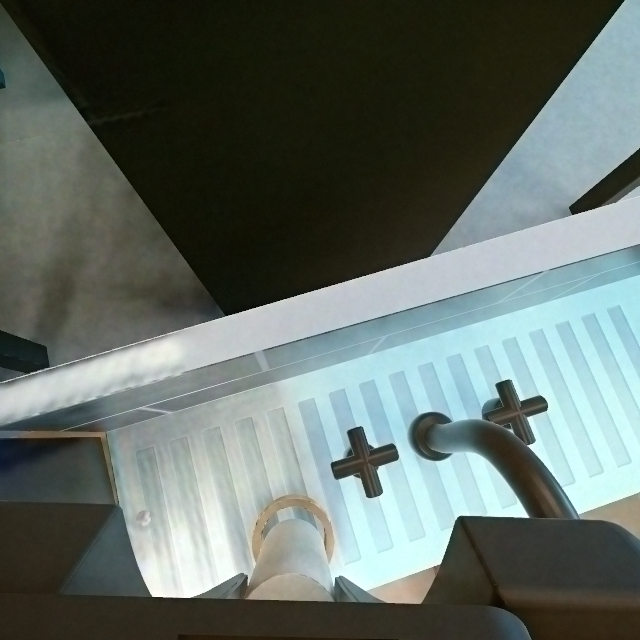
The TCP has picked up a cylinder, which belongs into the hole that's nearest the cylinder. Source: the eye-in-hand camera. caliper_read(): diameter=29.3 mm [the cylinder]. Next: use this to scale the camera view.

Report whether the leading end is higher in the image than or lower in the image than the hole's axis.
lower
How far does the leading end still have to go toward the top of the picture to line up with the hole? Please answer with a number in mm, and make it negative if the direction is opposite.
2.0
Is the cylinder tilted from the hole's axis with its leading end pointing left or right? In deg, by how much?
right, 1°
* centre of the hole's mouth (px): [293, 542]
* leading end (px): [293, 552]
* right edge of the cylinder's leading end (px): [324, 552]
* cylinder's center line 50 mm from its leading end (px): [291, 587]
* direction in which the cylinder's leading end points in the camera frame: [-0.05, 0.27, 0.96]
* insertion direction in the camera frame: [-0.06, 0.25, 0.97]
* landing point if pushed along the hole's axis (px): [293, 546]
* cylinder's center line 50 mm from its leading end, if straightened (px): [292, 589]
